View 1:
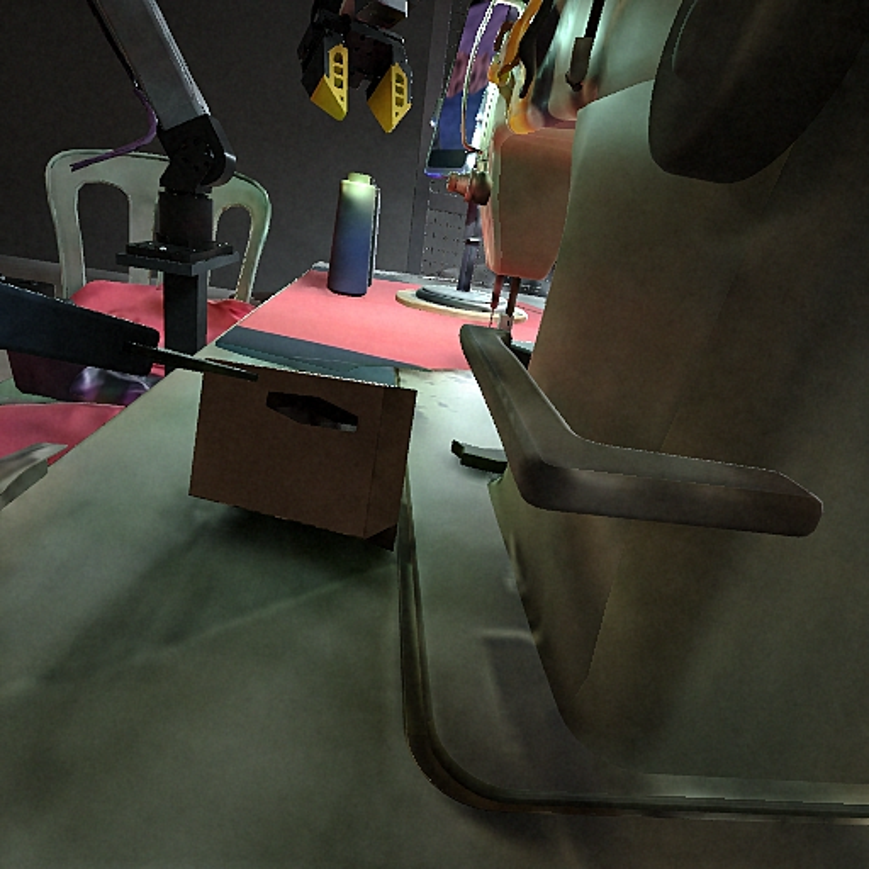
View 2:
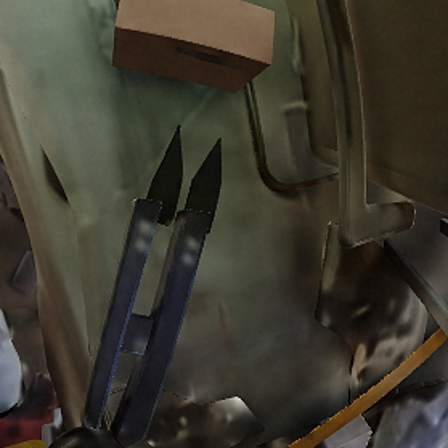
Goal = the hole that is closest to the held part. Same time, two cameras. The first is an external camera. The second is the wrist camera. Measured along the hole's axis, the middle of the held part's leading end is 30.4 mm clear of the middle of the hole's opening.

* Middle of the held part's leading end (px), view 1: [230, 373]

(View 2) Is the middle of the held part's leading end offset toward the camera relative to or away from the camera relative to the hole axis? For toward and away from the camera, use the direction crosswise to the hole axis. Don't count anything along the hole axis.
Toward

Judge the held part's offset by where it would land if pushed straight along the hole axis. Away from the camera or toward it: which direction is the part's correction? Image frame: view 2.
Away from the camera.
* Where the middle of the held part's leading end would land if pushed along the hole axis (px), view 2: [211, 50]
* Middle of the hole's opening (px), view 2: [211, 58]

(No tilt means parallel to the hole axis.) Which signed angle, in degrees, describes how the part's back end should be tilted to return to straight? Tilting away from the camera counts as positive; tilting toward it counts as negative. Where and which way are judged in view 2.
+6.0°

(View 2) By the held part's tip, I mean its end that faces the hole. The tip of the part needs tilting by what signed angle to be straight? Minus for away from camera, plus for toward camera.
+6.0°
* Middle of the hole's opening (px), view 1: [310, 410]
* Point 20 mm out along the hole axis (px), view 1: [264, 409]
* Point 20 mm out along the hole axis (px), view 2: [204, 108]
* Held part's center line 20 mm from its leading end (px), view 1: [149, 354]
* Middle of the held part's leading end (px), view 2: [200, 131]
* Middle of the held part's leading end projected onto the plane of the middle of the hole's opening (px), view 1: [307, 382]
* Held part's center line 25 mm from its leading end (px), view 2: [183, 202]

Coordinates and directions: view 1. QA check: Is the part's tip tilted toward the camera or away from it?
The tip is tilted 4.2° toward the camera.

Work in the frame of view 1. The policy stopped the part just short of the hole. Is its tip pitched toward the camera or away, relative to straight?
Its tip is pitched toward the camera.

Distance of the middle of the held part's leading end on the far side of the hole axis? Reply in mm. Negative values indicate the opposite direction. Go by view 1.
1.4

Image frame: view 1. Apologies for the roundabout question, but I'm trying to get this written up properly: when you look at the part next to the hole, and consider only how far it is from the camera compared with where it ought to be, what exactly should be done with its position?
Move it closer to the camera
